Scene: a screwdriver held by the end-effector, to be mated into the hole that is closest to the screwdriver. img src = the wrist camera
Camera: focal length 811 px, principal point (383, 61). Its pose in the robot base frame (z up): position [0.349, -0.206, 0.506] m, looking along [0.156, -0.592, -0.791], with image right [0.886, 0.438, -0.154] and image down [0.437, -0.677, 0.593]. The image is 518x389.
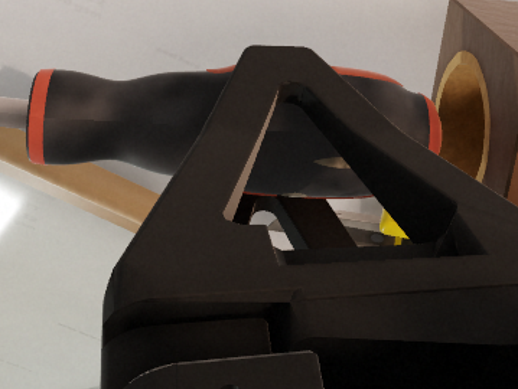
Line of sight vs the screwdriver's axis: 71.5 degrees
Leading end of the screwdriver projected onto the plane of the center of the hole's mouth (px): (462, 140)

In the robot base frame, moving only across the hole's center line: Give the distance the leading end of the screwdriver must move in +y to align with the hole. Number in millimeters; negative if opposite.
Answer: -1
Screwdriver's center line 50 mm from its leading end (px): (214, 122)

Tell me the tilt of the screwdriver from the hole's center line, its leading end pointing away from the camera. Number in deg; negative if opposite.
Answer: -1.3
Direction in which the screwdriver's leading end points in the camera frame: [0.96, 0.10, 0.25]
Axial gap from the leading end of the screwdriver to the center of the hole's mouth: 6 mm

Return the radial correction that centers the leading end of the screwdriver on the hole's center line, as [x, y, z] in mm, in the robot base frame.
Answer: [-1.0, -0.6, -3.3]
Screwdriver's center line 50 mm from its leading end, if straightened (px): (214, 130)

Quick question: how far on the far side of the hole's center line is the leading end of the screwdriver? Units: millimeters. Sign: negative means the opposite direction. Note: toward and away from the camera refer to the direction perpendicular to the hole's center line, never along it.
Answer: -3

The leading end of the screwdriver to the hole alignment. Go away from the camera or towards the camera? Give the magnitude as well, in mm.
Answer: Away, 3 mm
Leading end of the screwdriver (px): (437, 139)

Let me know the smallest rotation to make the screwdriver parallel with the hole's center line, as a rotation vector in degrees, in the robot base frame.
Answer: [0, 2, 0]

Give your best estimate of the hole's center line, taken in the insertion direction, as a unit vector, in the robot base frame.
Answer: [0.92, 0.22, -0.33]
